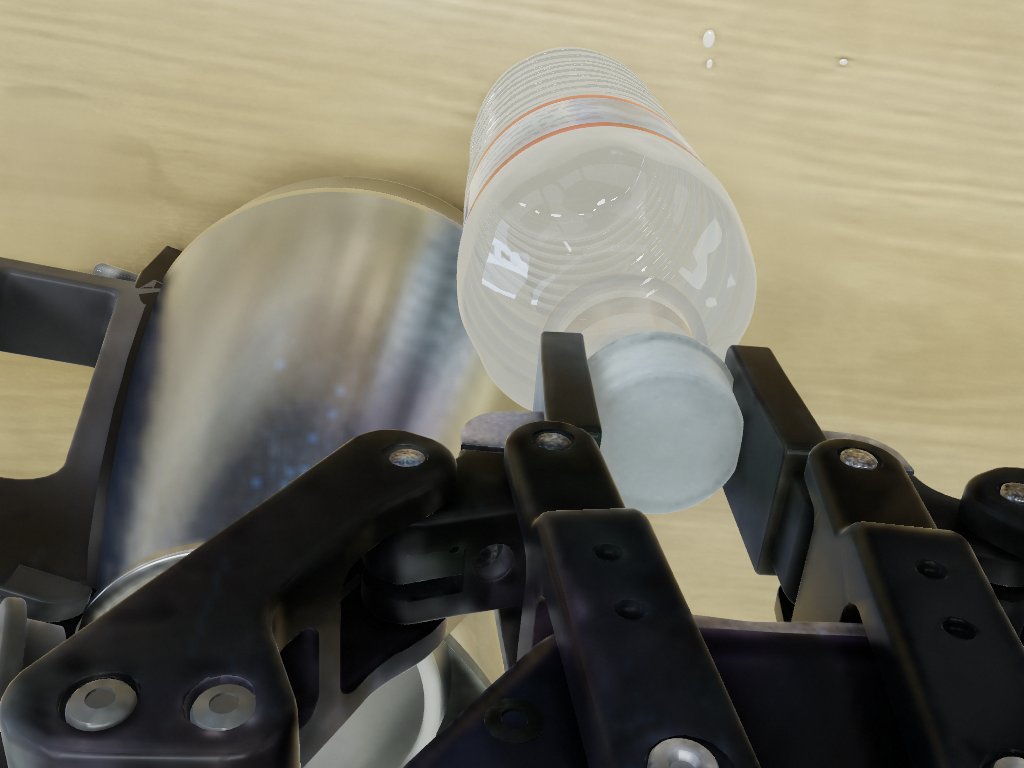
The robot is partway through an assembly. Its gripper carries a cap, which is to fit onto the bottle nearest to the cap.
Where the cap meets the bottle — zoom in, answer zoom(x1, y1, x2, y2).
zoom(500, 270, 770, 540)
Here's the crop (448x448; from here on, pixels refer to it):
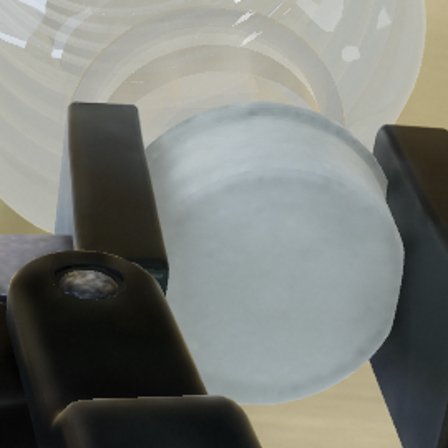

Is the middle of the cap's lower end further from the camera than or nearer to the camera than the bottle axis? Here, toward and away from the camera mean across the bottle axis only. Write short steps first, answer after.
Leading end at (249, 232), bottle at (216, 185)
Gap along the axis ≈ 6.1 mm
Pushed straight on, it lands at (241, 205)
Its miss has a component of 25.8 px further from the camera
Scale that way ≈ 8.6 px/mm
Offset = 25.8 / 8.6 = 3.0 mm
=> Further

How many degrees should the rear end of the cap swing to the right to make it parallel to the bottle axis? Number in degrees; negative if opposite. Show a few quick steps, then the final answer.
Leading end at (249, 232)
10 mm back along its center line: (264, 281)
If it were straight, that would be at (263, 281)
The difference has a component of 0.7 px to the right
At about 10.61 px/mm, that's 0.7 / 10.61 = 0.1 mm
Its rear end leans asin(0.1 / 10) = 1° that way, so its leading end points to the left
=> -1

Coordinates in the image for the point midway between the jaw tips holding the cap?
(242, 200)

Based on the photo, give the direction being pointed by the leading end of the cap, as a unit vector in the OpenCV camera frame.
[-0.02, -0.44, 0.90]

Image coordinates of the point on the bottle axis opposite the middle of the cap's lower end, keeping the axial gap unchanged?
(223, 212)
